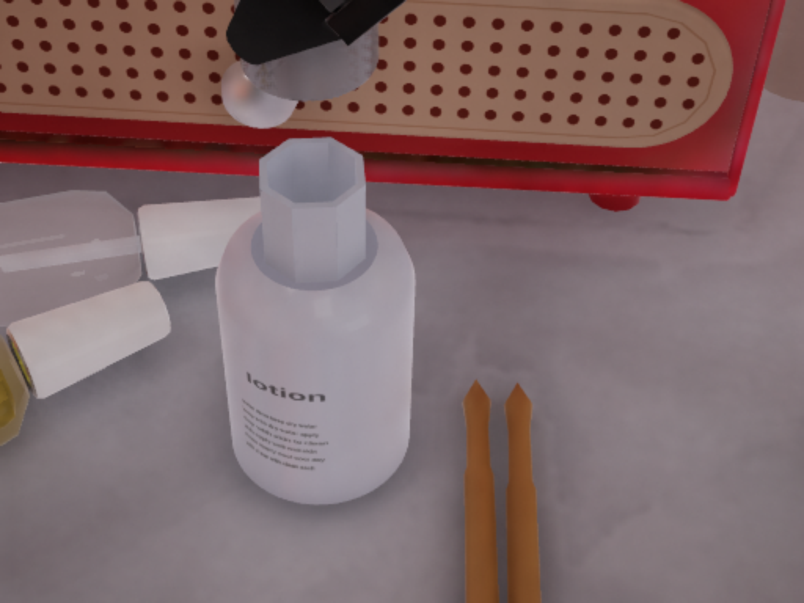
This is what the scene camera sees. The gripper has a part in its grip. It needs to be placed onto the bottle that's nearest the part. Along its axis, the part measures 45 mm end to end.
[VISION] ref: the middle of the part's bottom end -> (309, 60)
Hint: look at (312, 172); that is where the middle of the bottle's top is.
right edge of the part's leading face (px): (379, 57)
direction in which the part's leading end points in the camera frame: [0.00, 0.69, 0.73]
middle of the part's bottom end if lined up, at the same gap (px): (310, 114)
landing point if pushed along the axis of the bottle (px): (311, 117)
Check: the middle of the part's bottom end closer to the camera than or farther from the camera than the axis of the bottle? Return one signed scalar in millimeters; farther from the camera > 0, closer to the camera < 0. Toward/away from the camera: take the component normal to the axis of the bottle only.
+15.3
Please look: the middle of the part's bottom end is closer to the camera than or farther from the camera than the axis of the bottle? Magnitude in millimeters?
15.3 mm farther
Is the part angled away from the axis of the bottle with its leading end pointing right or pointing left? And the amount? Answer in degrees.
1 degree right
